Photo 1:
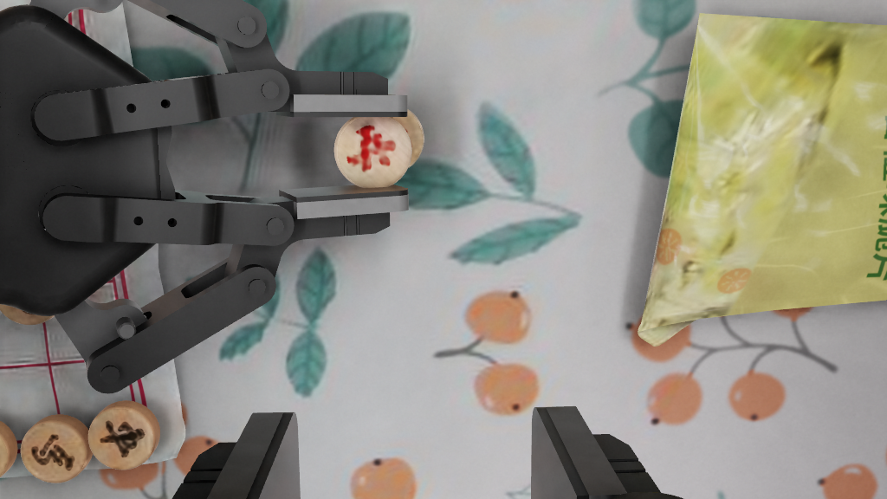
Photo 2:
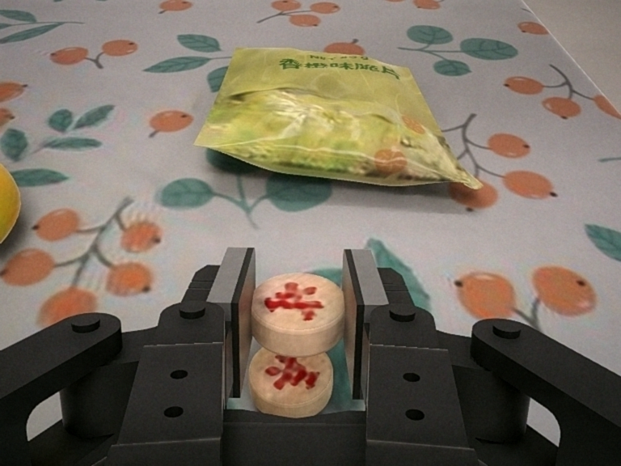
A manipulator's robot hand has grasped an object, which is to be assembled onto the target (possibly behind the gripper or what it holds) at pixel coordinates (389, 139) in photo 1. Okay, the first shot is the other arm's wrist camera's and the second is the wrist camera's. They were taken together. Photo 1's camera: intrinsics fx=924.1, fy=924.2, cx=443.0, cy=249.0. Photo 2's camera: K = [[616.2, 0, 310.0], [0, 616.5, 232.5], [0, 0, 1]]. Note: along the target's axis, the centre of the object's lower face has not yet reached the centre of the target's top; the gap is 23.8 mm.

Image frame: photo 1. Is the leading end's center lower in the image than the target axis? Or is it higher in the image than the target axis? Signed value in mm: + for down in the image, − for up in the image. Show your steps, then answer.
Leading end at [371, 149], target at [389, 139]
Gap along the axis ≈ 23.8 mm
Pushed straight on, it lands at [373, 145]
Its miss has a component of 6.1 px down in the image
Scale that way ≈ 2.82 px/mm
Offset = 6.1 / 2.82 = 2.2 mm
So: 2.2
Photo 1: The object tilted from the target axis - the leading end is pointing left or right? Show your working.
Leading end at [371, 149]
10 mm back along its center line: [374, 152]
If it were straight, that would be at [369, 151]
The difference has a component of 4.9 px right
At about 3.13 px/mm, that's 4.9 / 3.13 = 1.6 mm
Its tail end leans asin(1.6 / 10) = 9° that way, so its leading end points left
So: left
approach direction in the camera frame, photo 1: [-0.04, -0.17, 0.98]
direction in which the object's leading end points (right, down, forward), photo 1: [-0.19, -0.17, 0.97]
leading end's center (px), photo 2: [298, 327]
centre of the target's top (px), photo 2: [290, 368]
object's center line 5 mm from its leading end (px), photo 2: [298, 312]
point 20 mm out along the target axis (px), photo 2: [290, 321]
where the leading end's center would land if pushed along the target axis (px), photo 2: [297, 384]
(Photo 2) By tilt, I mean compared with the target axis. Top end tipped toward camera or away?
away
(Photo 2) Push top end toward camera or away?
toward
